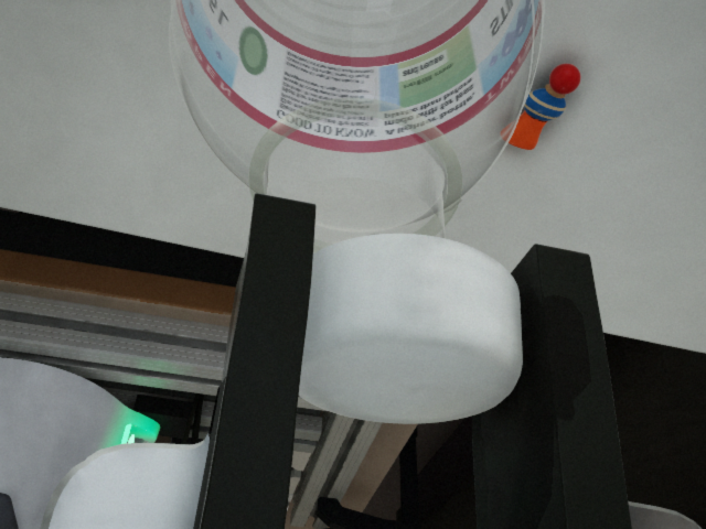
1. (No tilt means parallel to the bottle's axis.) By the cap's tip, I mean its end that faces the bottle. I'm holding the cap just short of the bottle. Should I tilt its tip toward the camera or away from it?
Away from the camera.

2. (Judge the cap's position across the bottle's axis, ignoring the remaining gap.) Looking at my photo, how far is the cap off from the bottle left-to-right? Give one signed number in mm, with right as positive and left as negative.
+6.0 mm

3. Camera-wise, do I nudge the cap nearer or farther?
nearer

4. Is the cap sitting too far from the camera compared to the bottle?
Yes

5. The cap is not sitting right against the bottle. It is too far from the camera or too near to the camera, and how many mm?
Too far from the camera, by 5.5 mm.
